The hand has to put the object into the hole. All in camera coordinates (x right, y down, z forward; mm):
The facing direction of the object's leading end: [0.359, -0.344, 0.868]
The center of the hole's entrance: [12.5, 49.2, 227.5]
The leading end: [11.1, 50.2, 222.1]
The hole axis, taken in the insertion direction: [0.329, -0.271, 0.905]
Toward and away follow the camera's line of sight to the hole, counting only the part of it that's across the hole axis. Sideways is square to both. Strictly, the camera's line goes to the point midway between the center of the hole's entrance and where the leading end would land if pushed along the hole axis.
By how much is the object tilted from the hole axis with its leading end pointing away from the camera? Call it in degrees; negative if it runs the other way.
-5.0

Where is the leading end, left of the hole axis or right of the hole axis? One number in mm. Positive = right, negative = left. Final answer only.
0.2

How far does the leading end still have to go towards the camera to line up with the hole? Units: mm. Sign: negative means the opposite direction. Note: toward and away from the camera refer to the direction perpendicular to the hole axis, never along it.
-0.8
